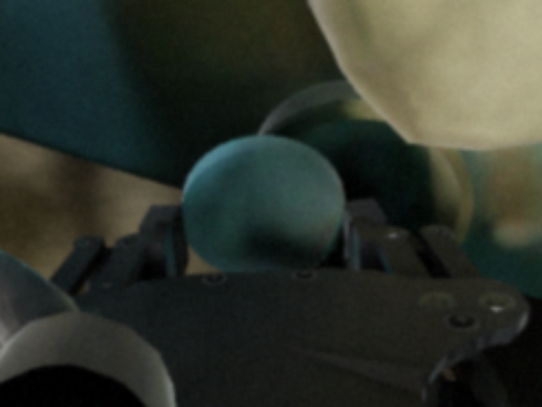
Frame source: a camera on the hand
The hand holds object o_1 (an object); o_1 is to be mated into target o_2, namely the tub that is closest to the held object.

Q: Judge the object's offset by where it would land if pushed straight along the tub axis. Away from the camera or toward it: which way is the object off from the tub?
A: toward
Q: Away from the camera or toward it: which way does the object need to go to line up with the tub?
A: away
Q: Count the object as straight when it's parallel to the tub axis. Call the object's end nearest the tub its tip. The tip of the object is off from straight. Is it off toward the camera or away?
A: toward
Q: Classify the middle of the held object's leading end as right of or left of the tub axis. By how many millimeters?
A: left, 24.5 mm
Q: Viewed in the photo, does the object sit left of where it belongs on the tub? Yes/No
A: Yes
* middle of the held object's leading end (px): (263, 200)
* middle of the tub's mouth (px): (352, 218)
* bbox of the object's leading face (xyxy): [185, 133, 341, 258]
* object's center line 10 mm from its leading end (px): (263, 223)
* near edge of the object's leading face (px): (255, 133)
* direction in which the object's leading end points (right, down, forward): [0.03, -0.56, 0.83]
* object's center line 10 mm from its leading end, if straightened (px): (262, 221)
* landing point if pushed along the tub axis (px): (263, 191)
